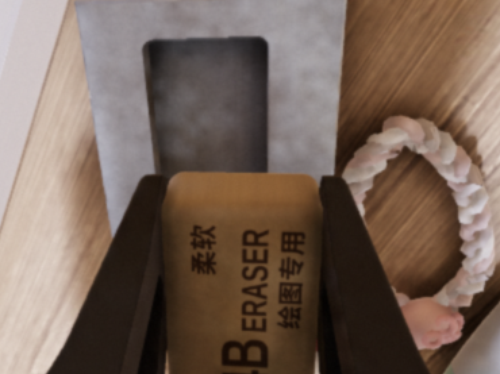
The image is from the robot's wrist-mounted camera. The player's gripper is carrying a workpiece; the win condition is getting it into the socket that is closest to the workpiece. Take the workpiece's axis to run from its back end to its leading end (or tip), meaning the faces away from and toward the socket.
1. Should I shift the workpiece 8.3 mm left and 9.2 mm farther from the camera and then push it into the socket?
No. That move goes the wrong way. Swing the workpiece's back end 10° farther from the camera, pivoting on its leading end. Shift the workpiece 8.3 mm left and 9.2 mm closer to the camera. Then push it straight in.
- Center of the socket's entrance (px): (208, 124)
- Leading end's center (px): (241, 269)
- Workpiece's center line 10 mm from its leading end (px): (240, 300)
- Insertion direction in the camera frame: [0.10, -0.54, 0.83]
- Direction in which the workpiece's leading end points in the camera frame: [0.12, -0.38, 0.92]

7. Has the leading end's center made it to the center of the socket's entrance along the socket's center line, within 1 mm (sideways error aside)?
No
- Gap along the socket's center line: 36.3 mm
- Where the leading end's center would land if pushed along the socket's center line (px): (243, 161)
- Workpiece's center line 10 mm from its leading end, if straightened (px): (241, 309)
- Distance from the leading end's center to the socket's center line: 12.4 mm
